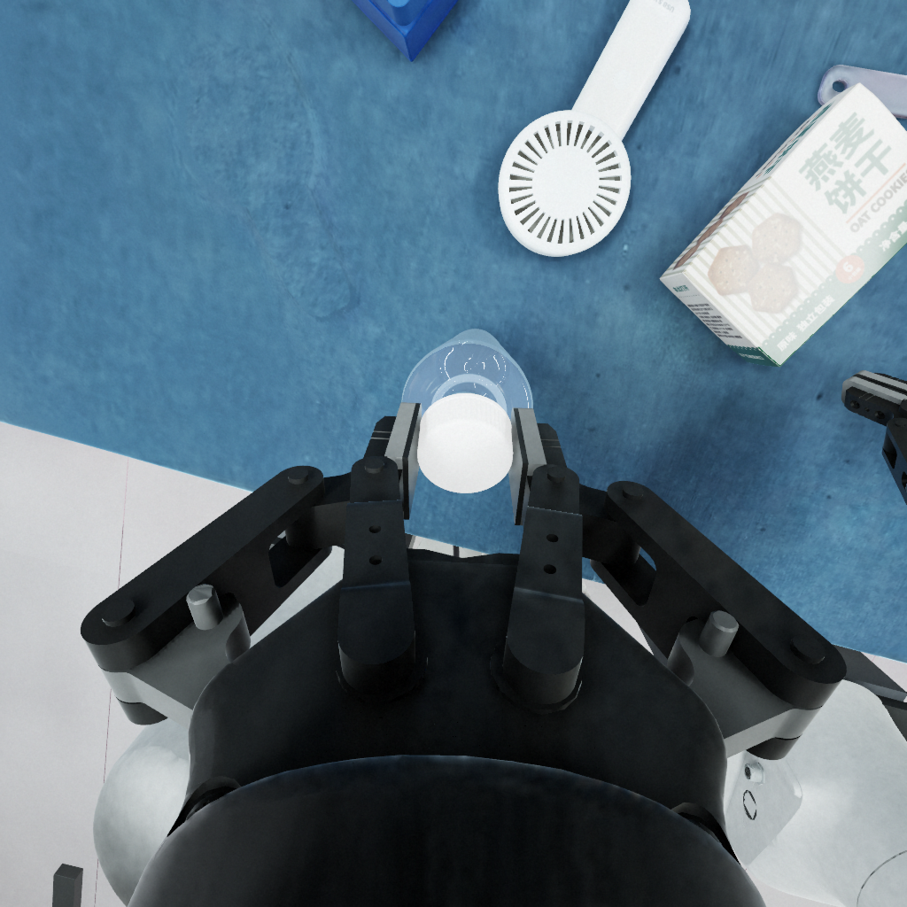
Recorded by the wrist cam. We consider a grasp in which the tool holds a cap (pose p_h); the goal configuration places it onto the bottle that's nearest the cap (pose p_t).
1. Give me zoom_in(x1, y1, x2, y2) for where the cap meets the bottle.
zoom_in(370, 320, 540, 490)
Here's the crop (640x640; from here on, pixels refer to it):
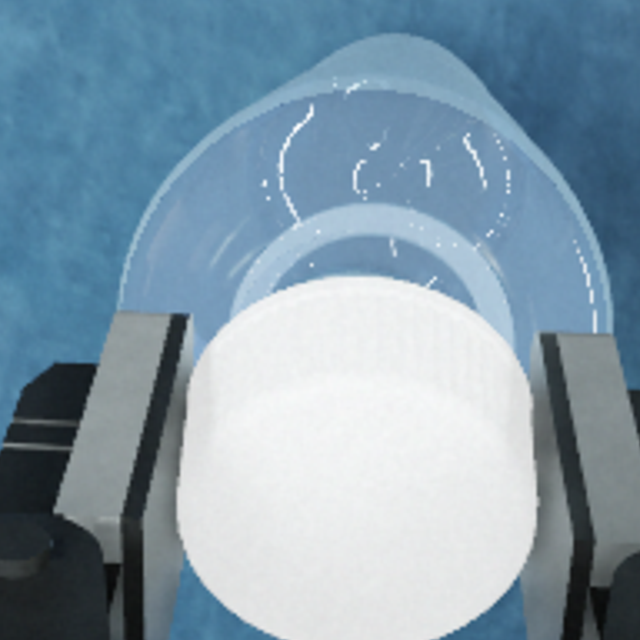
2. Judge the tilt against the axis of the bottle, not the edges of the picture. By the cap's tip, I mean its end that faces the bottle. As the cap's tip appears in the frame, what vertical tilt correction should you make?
Tip tilted down
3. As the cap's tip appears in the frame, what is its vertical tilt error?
Tip tilted up
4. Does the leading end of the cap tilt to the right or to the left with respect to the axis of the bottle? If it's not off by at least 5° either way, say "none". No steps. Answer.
none
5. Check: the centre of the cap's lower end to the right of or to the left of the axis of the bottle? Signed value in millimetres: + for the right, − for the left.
-0.3
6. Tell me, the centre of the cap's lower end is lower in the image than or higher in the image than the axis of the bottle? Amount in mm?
lower, 0.5 mm
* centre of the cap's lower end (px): x=358, y=424
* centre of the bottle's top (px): x=369, y=350
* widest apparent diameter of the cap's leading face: 348 px
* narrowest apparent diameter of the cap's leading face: 280 px
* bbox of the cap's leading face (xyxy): [184, 275, 532, 556]
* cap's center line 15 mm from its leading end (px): x=356, y=528
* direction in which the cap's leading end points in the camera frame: [0.03, -0.63, 0.78]
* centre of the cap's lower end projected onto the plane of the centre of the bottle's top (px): x=367, y=354
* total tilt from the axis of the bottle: 24°
